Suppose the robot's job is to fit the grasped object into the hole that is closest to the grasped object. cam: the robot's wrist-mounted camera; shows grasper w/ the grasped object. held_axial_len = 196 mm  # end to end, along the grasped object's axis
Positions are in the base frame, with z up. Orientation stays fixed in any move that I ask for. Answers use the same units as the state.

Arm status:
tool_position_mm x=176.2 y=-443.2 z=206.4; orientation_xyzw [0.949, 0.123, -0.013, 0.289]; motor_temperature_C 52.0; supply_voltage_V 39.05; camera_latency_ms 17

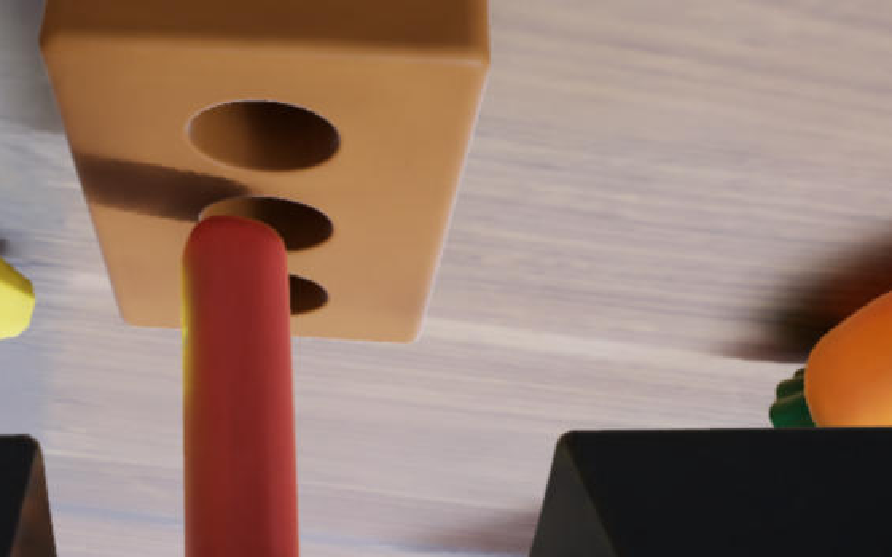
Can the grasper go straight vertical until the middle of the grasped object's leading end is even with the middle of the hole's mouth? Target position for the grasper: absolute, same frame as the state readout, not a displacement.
x=176.2 y=-443.2 z=202.2
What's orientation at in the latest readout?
[0.949, 0.123, -0.013, 0.289]
